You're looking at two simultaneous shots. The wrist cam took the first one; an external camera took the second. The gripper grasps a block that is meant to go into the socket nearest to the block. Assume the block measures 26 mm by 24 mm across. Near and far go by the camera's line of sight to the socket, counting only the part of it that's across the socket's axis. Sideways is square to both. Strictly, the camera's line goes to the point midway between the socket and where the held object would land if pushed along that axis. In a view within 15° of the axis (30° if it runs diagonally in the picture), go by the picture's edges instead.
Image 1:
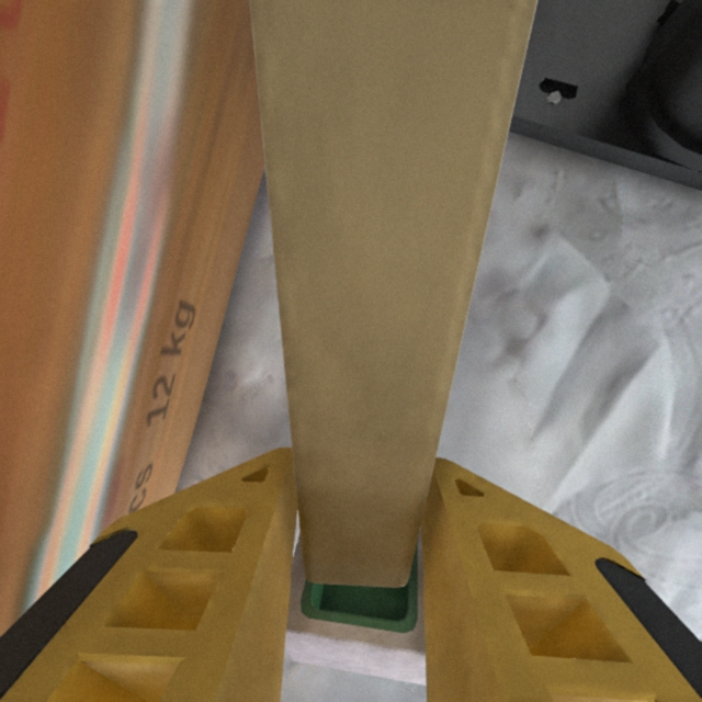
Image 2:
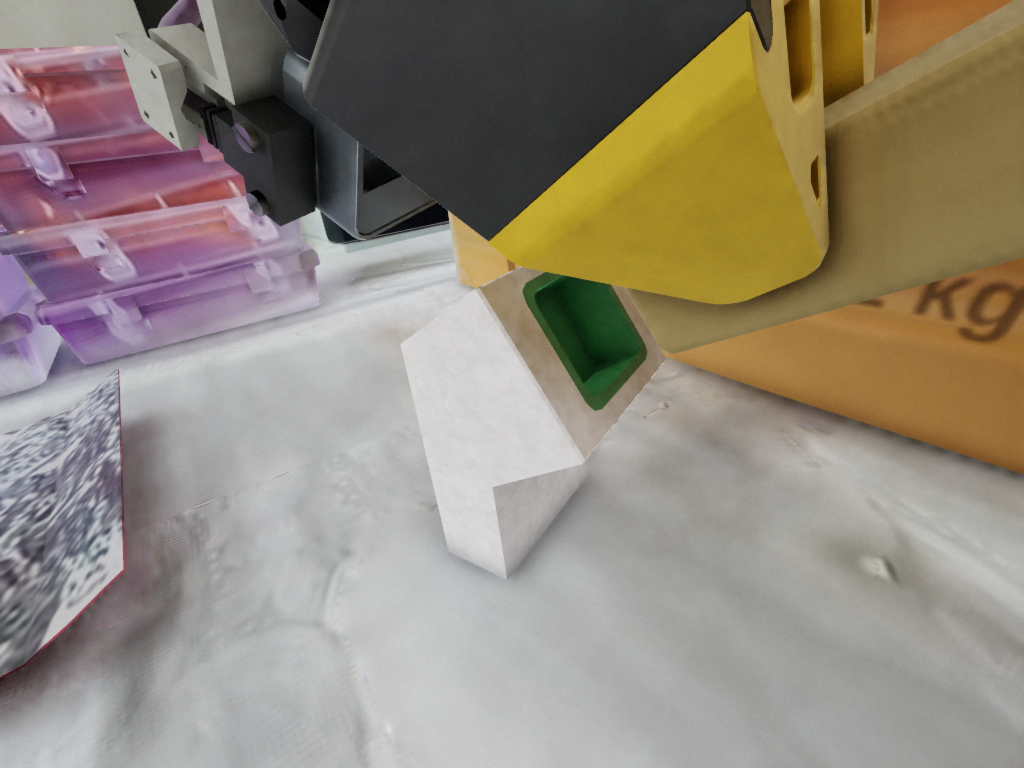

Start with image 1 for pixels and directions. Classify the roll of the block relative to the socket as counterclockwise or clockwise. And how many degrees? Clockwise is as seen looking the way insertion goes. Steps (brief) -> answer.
Across its leading end, its midline runs from (311, 539) to (402, 543)
Matched to the socket, that would run from (312, 533) to (402, 549)
So it's rolled about 7° counterclockwise
Final answer: counterclockwise, 7°

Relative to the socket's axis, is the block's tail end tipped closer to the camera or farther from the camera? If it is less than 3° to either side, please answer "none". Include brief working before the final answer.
Leading end at (356, 541)
50 mm back along its center line: (365, 398)
If it were straight, that would be at (331, 408)
The difference has a component of 4.5 px farther from the camera
At about 3.55 px/mm, that's 4.5 / 3.55 = 1.3 mm
Its tail end leans asin(1.3 / 50) = 1° that way, so its leading end points closer to the camera
Final answer: none

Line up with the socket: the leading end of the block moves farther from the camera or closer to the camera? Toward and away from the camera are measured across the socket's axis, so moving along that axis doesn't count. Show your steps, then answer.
Image 1: leading end at (356, 541), socket at (362, 564)
Image 2: leading end at (656, 279), socket at (592, 324)
Let g be the gap along the axis, d the offset away from image 1's camera, and s the offset to the right in image 1
s ≈ -0.4 mm
In image 1 it looks 5.5 mm out along the axis: 0.41 g + 0.91 d = 5.5
In image 2 it looks 15.3 mm out along the axis: 0.84 g + 0.24 d - 0.48 s = 15.3
Solving: g = 18.7 mm, d = -2.4 mm
Final answer: farther

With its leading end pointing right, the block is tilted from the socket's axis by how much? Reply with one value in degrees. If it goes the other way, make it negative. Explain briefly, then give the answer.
Leading end at (356, 541)
50 mm back along its center line: (365, 398)
If it were straight, that would be at (331, 408)
The difference has a component of 35.6 px right
At about 5.17 px/mm, that's 35.6 / 5.17 = 6.9 mm
Its tail end leans asin(6.9 / 50) = 8° that way, so its leading end points left
Final answer: -8

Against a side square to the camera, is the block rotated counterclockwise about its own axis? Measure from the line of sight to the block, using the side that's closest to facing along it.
yes
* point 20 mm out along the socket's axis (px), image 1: (356, 530)
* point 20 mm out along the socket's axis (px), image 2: (668, 285)
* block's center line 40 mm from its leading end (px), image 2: (901, 175)
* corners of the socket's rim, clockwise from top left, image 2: (529, 294), (590, 258), (642, 349), (594, 402)
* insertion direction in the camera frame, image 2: [-0.65, 0.31, 0.69]
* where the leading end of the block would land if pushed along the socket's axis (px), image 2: (586, 316)
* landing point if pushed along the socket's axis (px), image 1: (362, 572)

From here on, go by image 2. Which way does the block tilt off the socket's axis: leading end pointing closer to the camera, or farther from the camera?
farther
